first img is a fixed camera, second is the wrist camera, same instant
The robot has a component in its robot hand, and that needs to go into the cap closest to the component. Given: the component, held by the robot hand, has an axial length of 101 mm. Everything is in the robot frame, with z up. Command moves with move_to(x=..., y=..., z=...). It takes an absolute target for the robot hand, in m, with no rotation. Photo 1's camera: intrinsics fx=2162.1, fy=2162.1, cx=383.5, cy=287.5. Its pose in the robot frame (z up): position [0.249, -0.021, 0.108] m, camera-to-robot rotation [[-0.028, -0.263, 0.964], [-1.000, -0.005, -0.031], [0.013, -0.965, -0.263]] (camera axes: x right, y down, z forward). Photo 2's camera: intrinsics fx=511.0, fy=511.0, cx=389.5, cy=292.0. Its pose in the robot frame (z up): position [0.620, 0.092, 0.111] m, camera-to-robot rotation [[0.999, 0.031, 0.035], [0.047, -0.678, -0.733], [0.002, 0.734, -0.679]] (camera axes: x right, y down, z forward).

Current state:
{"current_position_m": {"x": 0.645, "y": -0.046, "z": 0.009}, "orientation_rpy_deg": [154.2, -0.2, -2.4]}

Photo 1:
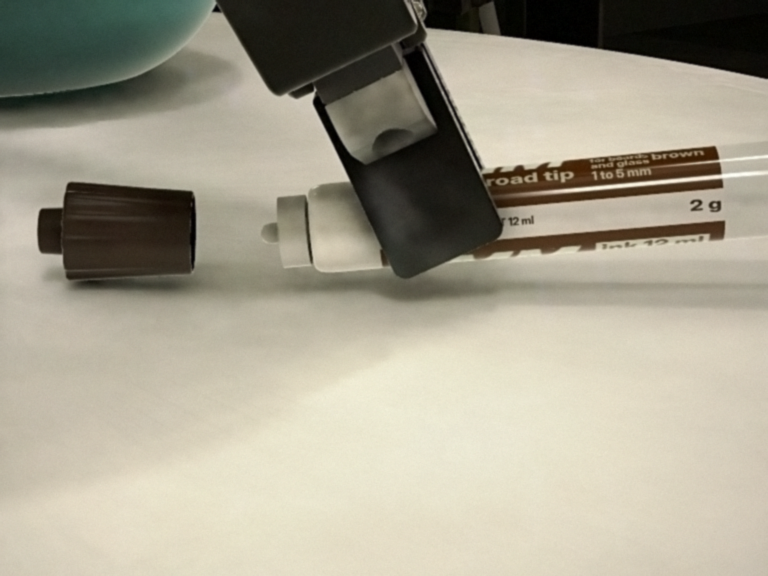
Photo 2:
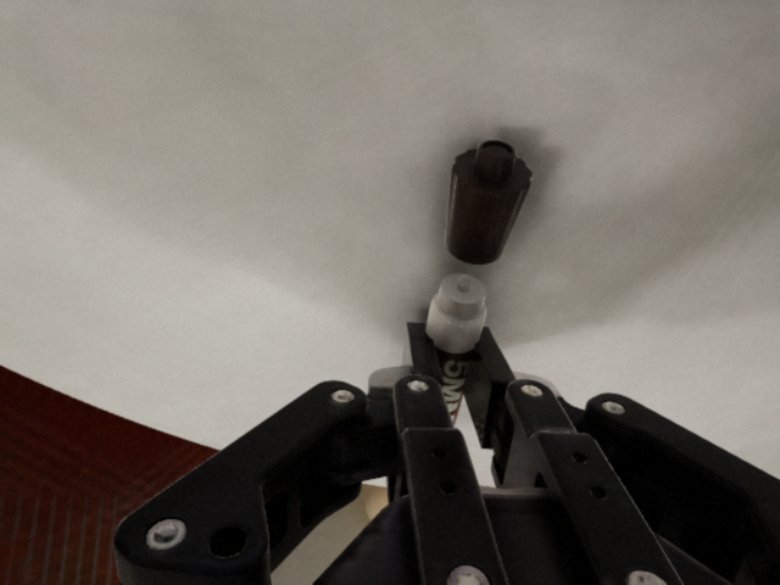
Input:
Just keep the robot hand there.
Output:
move_to(x=0.645, y=-0.046, z=0.009)
